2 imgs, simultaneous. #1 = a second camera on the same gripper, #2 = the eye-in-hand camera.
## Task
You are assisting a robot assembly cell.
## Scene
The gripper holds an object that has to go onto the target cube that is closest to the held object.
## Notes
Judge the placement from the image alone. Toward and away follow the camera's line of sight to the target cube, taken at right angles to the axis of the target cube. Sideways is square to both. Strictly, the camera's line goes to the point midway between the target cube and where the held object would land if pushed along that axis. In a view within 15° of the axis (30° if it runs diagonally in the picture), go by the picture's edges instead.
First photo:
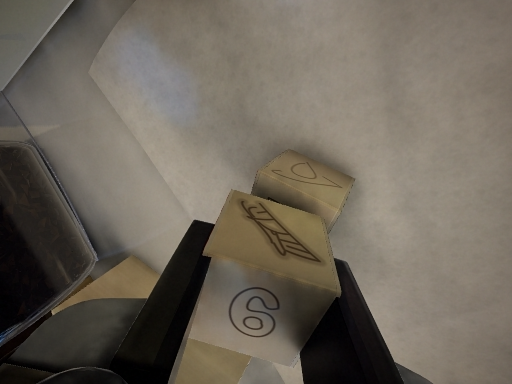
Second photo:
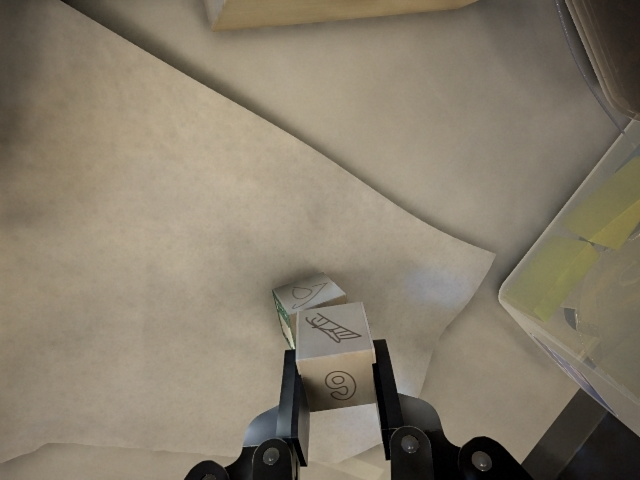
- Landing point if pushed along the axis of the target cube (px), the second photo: [327, 322]
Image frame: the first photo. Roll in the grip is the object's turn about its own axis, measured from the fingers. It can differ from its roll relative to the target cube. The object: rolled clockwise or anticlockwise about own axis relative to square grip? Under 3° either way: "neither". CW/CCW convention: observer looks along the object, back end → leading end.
neither
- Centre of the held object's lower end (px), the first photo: [263, 238]
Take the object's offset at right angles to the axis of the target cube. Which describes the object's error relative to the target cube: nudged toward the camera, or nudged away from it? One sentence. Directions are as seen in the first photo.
It's nudged away from the camera.
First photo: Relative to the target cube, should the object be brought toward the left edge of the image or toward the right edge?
It should be brought toward the right edge.
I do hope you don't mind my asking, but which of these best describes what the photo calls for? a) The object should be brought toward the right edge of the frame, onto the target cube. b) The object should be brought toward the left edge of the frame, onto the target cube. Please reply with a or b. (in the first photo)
a
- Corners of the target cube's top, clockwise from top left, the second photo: [287, 315], [346, 293], [354, 343], [300, 366]
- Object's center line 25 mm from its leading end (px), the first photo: [255, 301]
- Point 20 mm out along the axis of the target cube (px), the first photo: [256, 258]
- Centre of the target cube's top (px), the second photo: [323, 330]
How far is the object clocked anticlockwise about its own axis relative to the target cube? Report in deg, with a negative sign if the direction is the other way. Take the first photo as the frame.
0
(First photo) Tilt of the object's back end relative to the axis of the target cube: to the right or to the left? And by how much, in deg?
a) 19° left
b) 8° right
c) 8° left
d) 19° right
d
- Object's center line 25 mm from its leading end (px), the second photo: [338, 373]
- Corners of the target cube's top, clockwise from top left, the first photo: [257, 169], [341, 211], [305, 273], [238, 233]
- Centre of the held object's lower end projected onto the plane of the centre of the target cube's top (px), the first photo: [273, 226]
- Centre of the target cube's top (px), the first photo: [282, 224]
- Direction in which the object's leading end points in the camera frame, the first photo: [0.11, -0.45, 0.89]
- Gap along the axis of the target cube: 8 mm
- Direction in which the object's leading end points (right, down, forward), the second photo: [-0.05, -0.45, 0.89]
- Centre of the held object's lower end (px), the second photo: [333, 331]
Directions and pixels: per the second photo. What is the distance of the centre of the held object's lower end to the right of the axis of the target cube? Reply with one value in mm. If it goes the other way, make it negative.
4
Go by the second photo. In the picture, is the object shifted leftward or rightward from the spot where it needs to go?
It's shifted rightward.
